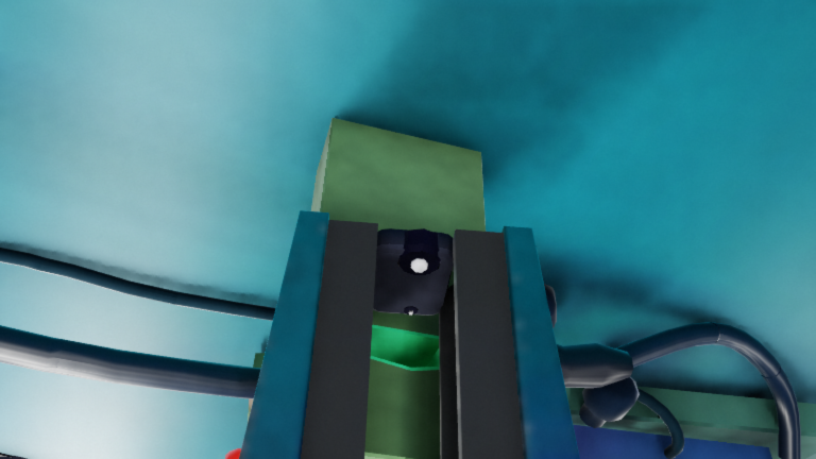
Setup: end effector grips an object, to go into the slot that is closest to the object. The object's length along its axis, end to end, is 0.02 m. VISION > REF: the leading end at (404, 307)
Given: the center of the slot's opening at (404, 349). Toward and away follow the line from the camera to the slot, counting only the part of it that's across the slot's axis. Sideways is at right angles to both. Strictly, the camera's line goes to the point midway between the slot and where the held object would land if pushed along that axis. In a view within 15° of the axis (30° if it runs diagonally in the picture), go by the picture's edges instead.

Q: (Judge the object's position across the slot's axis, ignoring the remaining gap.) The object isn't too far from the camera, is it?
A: Yes, it is.
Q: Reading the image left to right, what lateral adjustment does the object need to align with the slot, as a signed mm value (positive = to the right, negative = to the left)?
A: +3.8 mm
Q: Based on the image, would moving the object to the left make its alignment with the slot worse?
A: Yes
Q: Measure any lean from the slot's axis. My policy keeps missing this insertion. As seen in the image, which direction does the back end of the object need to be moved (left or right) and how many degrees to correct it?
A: Right, 10 degrees
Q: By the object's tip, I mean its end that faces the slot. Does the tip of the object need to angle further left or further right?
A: Further left
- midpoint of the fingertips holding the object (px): (410, 274)
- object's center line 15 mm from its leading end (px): (413, 254)
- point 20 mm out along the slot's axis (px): (441, 289)
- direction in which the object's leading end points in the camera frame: [-0.10, 0.63, 0.77]
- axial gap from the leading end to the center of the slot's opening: 5.4 mm
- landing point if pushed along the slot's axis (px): (395, 322)
